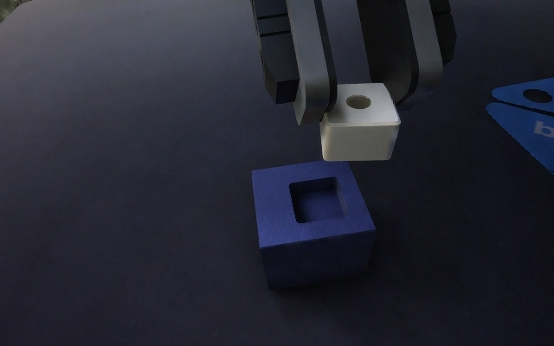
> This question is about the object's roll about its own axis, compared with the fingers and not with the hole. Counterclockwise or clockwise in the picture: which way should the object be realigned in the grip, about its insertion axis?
counterclockwise
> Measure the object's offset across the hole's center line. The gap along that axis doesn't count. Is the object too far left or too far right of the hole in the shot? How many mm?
Right, 8.8 mm
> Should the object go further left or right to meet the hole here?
left
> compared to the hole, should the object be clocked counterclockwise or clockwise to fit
counterclockwise
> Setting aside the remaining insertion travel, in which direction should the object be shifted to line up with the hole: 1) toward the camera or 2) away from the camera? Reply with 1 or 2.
2
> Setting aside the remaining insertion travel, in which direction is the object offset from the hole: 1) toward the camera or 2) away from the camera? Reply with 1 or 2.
1
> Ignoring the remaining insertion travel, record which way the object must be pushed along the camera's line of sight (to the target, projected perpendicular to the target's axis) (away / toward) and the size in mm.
Away, 1.2 mm
